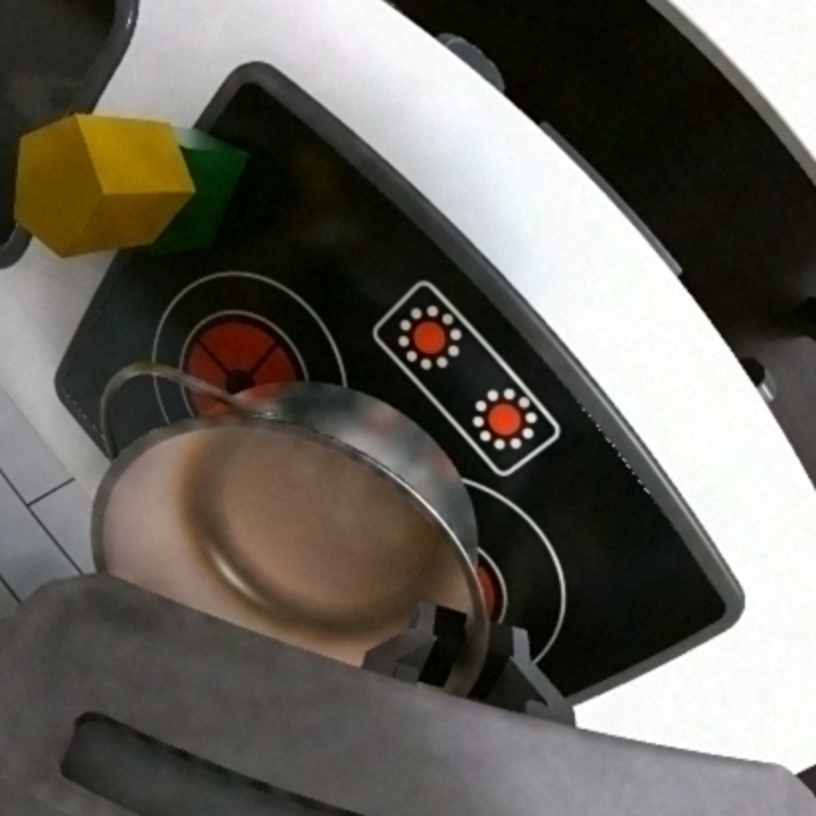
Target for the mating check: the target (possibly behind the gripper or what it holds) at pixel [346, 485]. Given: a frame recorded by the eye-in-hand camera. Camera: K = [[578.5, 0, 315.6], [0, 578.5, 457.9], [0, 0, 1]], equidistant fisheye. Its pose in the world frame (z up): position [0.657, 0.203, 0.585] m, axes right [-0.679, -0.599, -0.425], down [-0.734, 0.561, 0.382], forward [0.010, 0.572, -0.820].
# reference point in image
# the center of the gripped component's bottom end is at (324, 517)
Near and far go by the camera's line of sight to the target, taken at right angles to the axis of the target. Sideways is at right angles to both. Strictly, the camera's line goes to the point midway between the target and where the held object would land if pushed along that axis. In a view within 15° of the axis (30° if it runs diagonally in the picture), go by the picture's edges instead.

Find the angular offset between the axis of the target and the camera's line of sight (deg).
34.6
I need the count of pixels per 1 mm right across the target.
2.6
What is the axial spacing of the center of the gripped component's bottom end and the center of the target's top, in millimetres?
24.1
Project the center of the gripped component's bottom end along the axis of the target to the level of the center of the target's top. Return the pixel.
(350, 488)
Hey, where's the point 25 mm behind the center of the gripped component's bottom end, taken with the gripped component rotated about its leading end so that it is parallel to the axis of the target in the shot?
(291, 554)
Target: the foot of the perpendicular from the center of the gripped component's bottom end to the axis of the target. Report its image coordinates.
(320, 514)
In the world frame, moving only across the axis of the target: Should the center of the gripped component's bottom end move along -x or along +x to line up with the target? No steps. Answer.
+x
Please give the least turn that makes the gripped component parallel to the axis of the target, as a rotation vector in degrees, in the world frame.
[-3, 7, 0]
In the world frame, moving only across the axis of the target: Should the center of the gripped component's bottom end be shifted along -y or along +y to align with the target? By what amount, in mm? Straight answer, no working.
0.2 mm +y
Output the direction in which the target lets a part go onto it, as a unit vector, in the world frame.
[0.00, 0.00, -1.00]
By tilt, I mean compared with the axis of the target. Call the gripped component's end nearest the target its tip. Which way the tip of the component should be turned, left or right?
It should be turned to the right.
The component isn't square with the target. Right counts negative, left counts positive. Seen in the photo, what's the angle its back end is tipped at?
-7.4°
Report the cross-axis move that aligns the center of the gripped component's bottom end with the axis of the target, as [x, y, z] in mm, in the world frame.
[1.9, 0.2, 0.0]
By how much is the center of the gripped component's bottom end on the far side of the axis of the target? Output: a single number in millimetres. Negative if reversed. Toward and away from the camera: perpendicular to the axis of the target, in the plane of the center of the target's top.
0.0
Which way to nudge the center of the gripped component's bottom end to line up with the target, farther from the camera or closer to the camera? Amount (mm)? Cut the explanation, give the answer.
0.0 mm
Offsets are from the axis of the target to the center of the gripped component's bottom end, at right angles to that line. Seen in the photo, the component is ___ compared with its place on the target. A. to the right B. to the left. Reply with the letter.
A
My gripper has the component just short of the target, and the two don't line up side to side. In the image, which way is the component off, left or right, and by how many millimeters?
Right, 2.0 mm
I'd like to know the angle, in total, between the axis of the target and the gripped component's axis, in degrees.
7.7
